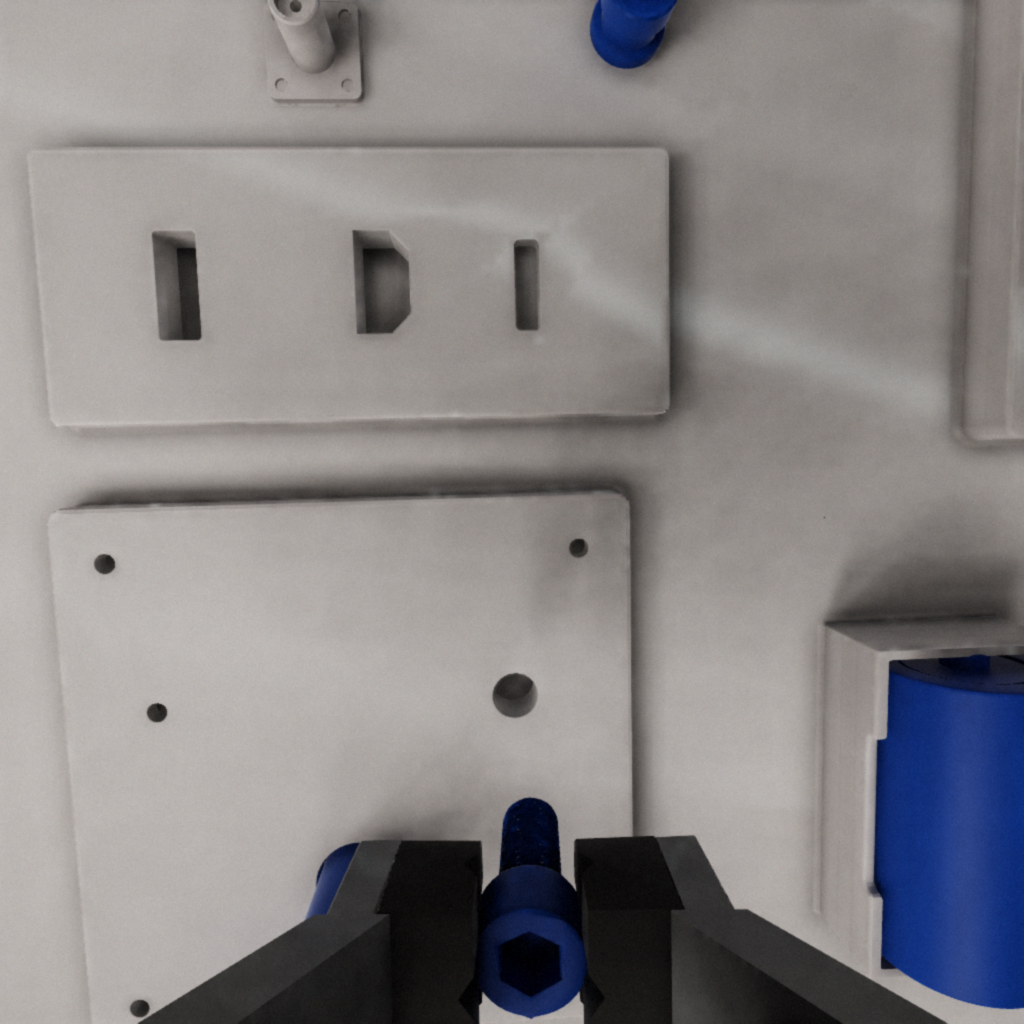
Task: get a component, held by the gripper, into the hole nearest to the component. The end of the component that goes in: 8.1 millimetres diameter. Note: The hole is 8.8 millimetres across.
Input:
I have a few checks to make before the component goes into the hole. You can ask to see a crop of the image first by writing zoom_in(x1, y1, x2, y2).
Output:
zoom_in(400, 610, 770, 980)
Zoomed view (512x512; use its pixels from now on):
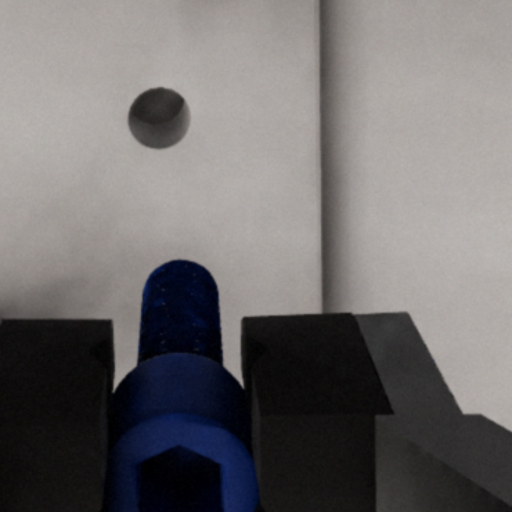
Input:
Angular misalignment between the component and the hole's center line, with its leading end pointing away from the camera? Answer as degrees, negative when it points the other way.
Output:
1
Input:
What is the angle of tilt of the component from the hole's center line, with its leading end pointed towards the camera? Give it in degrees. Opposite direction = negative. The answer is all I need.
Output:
-1
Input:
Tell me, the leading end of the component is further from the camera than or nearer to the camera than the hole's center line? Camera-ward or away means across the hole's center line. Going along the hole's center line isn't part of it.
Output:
Further
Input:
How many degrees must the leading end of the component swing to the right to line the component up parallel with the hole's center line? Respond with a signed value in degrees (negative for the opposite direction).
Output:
-5
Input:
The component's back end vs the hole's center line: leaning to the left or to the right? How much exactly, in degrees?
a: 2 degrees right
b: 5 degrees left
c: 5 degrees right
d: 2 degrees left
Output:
b
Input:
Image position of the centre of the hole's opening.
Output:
(159, 118)
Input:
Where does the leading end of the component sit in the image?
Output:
(180, 292)
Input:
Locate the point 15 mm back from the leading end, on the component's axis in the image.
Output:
(180, 381)
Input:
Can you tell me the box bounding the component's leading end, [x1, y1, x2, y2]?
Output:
[142, 256, 218, 328]
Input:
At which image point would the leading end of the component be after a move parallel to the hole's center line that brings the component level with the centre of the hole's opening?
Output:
(159, 161)
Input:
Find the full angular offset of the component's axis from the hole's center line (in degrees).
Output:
5 degrees
